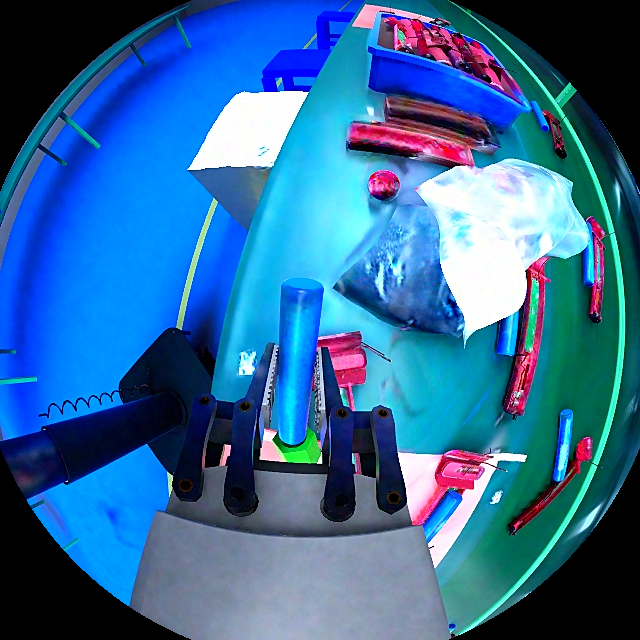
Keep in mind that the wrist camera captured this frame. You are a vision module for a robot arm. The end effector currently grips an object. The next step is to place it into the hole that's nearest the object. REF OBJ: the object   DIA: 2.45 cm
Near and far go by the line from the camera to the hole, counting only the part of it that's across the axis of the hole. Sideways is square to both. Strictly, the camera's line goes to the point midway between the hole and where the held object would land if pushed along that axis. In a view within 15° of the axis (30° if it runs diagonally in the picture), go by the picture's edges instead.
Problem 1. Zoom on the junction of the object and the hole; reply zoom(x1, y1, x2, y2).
zoom(230, 350, 360, 480)
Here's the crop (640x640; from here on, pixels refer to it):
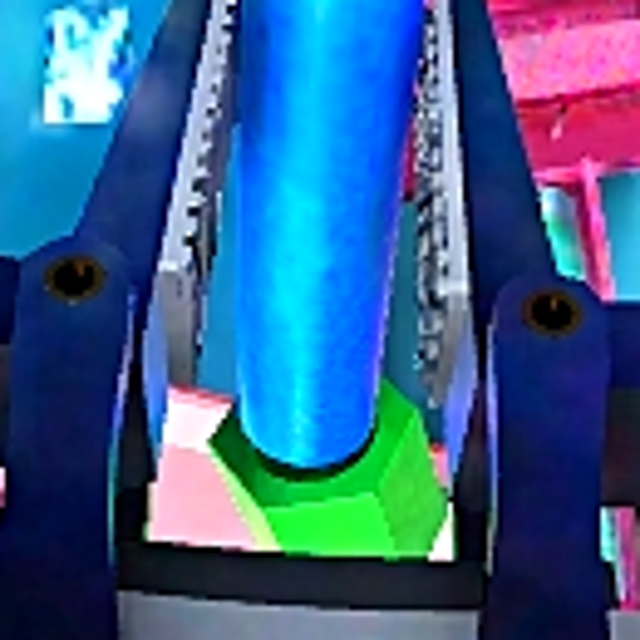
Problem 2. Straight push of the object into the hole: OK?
No. Tilt the object's tail end 13° to the left and 6° further from the camera, pivoting on its leading end. Then push it straight in.
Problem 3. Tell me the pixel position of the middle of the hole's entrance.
(311, 427)
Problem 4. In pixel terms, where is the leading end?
(306, 417)
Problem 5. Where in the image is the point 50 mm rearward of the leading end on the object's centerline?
(316, 238)
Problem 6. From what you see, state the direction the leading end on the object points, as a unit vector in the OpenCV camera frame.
[-0.11, 0.88, 0.46]
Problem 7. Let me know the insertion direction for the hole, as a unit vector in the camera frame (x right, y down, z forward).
[0.13, 0.89, 0.44]
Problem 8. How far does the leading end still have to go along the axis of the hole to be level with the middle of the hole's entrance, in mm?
3.7 mm
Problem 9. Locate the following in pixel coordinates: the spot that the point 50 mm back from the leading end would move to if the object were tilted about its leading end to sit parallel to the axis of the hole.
(240, 233)
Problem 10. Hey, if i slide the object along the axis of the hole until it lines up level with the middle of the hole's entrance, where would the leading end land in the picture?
(310, 428)
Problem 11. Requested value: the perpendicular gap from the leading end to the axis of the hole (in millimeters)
0.4 mm
